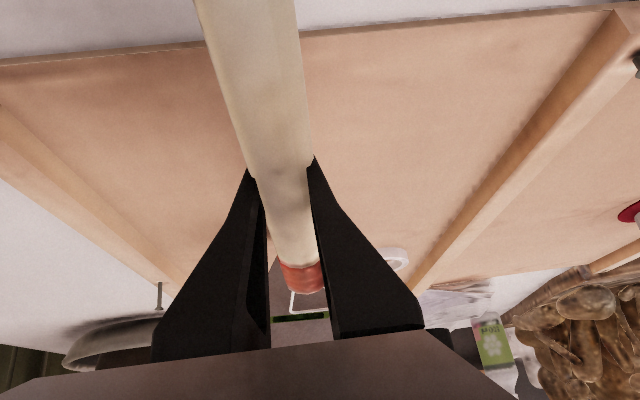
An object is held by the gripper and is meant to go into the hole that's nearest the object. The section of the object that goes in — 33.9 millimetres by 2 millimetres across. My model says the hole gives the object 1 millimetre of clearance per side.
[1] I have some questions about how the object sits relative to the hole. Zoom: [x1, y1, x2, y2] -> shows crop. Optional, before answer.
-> [240, 220, 380, 360]
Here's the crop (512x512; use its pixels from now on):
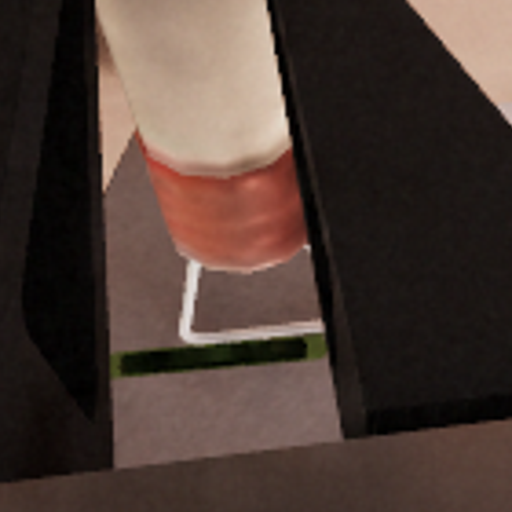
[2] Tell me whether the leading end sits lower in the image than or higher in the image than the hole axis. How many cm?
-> Higher, 0.30 cm
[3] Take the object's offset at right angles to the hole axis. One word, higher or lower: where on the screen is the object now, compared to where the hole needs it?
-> higher
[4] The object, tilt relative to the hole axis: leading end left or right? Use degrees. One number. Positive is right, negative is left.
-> 3
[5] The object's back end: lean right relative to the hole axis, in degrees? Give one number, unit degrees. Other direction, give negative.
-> -3
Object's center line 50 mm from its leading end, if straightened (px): (262, 270)
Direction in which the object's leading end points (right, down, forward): [0.06, 0.57, 0.82]
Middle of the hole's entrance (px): (213, 356)
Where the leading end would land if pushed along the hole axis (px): (273, 340)
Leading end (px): (272, 333)
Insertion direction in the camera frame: [0.02, 0.45, 0.90]
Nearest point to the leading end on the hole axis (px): (210, 349)
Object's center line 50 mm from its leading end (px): (249, 225)
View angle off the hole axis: 11 degrees
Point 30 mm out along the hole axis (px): (201, 324)
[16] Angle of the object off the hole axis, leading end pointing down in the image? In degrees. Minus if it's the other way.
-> 8
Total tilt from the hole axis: 9 degrees
